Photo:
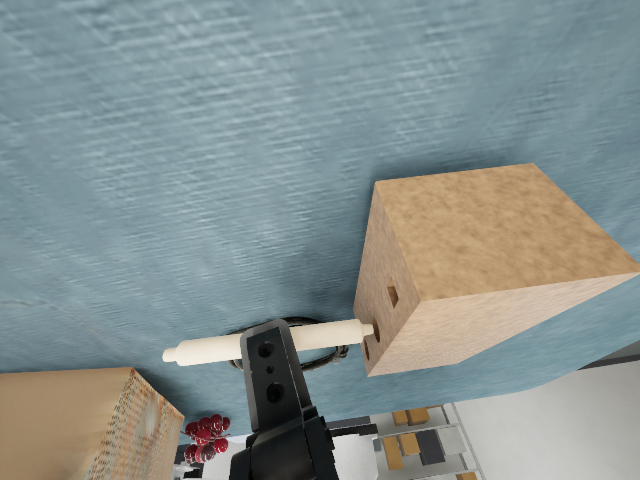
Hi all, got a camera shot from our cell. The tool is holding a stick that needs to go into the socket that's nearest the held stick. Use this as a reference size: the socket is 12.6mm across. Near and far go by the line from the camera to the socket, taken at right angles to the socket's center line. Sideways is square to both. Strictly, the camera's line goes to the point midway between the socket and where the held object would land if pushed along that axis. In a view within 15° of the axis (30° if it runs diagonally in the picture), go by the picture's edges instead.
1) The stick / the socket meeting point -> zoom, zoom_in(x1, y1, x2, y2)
zoom_in(280, 270, 390, 380)
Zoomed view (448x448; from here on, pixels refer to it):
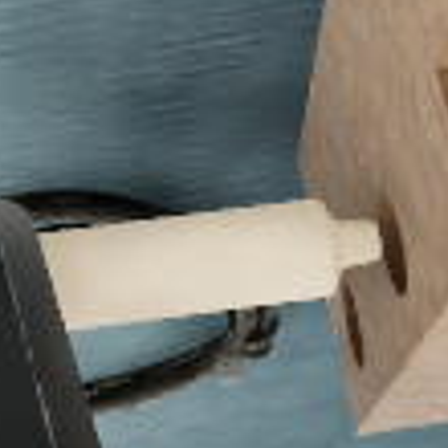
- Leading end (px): x=378, y=239
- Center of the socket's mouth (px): x=391, y=241
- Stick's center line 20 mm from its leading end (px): x=212, y=260
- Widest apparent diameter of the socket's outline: 112 px
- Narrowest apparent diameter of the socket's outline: 21 px
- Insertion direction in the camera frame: [0.99, -0.12, 0.04]
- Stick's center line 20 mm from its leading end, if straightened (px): x=213, y=262
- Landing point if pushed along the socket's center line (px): x=393, y=237

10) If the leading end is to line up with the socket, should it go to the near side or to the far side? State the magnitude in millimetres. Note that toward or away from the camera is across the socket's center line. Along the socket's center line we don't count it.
Hard to tell from this view: somewhere between 1 mm to the near side and 9 mm to the far side. I'd look again from closer, or from another side.

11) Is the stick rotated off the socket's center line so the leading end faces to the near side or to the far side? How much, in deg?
1° to the far side
